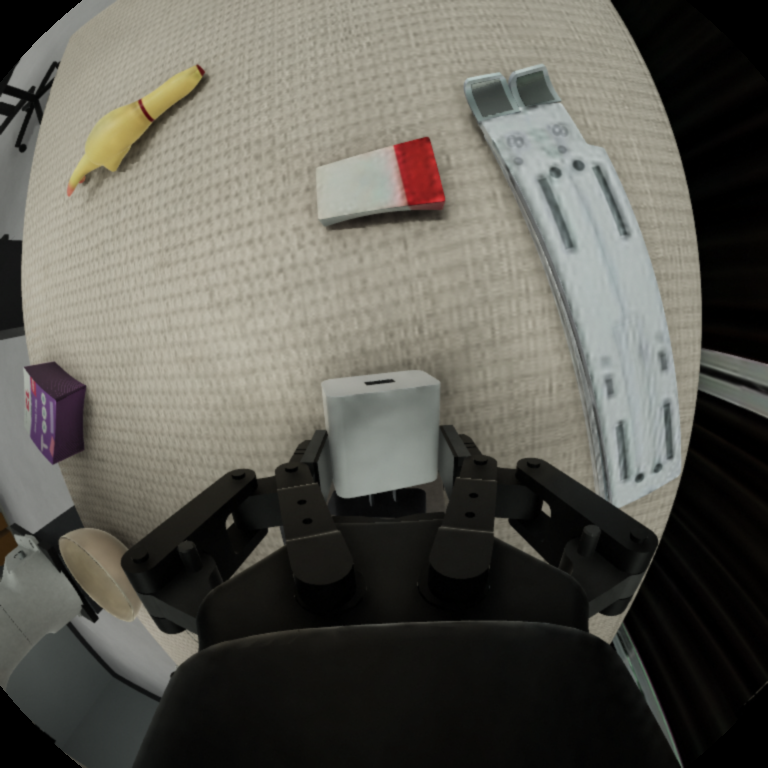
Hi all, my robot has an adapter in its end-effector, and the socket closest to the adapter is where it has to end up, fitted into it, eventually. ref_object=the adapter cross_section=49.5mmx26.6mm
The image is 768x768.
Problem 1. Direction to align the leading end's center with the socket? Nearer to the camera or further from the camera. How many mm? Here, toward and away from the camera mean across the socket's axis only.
further, 2 mm
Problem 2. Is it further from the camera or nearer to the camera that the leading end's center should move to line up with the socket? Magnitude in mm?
further, 2 mm
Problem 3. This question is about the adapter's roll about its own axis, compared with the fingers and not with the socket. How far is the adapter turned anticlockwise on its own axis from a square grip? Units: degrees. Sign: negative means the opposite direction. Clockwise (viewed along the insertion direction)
15
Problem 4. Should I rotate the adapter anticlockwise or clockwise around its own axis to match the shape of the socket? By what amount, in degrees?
clockwise, 22°
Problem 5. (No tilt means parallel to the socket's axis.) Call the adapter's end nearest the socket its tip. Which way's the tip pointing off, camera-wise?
Away from the camera.
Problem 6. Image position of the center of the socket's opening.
(377, 501)
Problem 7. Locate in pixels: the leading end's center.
(383, 502)
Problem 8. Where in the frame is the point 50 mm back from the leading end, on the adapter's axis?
(380, 413)
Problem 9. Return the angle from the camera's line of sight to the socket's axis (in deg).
57°
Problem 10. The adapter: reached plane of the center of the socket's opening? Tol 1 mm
yes
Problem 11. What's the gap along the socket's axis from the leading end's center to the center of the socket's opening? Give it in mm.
1 mm
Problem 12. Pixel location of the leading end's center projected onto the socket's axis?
(377, 500)
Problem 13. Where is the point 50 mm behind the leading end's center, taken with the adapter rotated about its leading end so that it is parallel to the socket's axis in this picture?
(379, 411)
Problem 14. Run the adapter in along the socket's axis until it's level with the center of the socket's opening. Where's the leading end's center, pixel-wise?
(384, 503)
